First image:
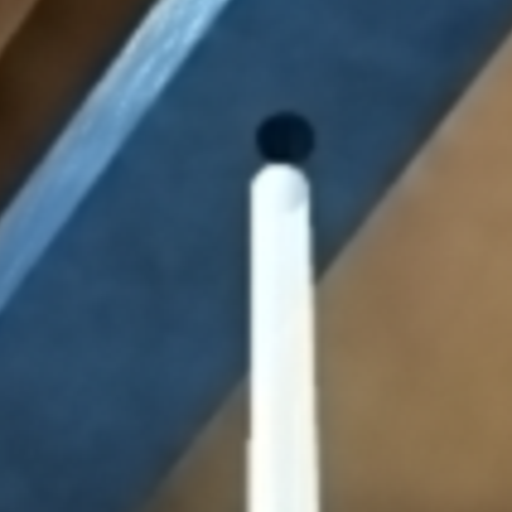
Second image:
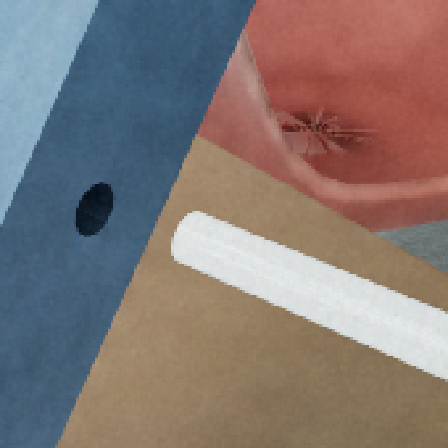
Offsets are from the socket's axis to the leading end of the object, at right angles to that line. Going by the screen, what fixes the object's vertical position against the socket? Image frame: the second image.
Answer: Bring it lower
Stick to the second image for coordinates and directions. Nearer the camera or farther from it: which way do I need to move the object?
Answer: Farther from it.
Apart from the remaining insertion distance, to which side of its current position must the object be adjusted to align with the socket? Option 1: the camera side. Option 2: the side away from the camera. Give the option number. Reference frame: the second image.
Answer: 2
